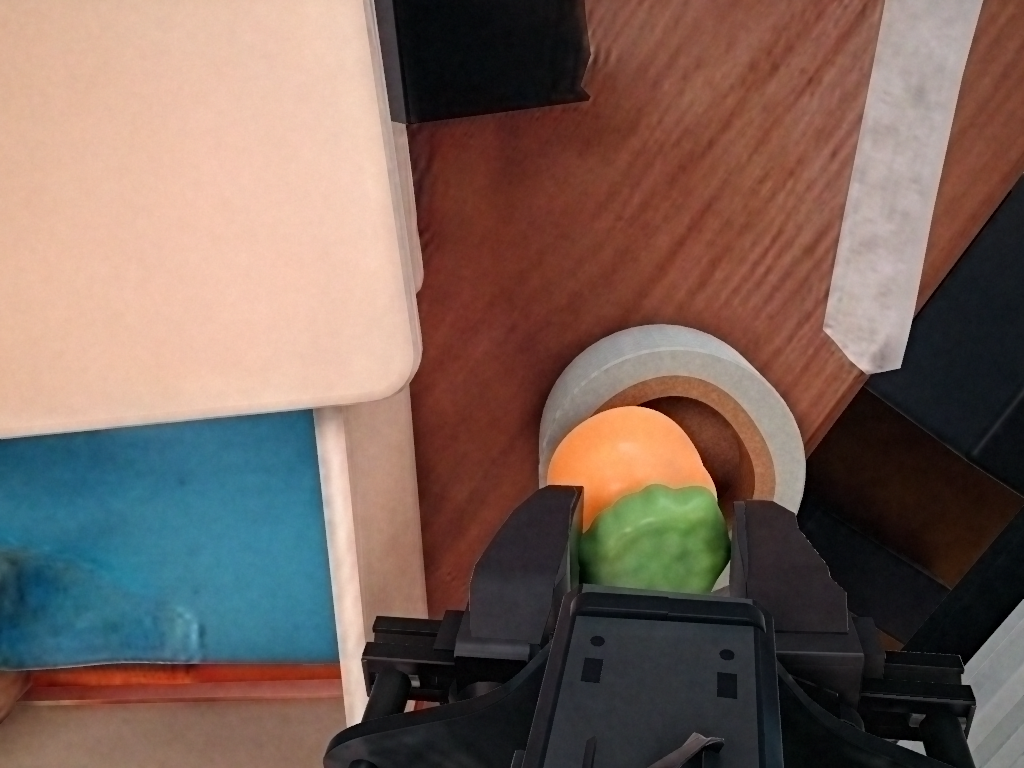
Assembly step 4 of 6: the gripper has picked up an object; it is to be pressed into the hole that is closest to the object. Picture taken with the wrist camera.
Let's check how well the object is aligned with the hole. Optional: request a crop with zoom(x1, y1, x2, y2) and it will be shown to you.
zoom(350, 200, 850, 700)
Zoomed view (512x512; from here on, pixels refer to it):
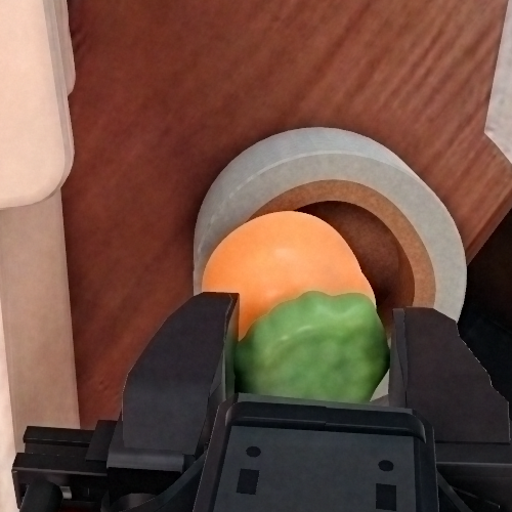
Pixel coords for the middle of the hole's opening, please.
(329,284)
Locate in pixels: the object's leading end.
(283,285)
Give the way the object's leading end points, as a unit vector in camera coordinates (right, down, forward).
[-0.04, -0.34, 0.94]
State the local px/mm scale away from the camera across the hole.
3.8
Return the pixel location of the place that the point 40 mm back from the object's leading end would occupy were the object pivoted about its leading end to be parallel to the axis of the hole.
(300,354)
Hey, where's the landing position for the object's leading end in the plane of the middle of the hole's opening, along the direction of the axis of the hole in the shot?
(280,274)
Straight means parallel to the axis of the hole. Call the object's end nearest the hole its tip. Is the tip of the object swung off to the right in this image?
No.
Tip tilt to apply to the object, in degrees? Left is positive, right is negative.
-2°
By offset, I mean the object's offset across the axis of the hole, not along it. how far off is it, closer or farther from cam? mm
closer, 6.2 mm
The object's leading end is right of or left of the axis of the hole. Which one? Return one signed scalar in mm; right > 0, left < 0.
-10.7
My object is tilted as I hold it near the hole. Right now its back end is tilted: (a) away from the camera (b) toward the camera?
a
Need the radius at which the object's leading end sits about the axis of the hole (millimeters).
12.4 mm
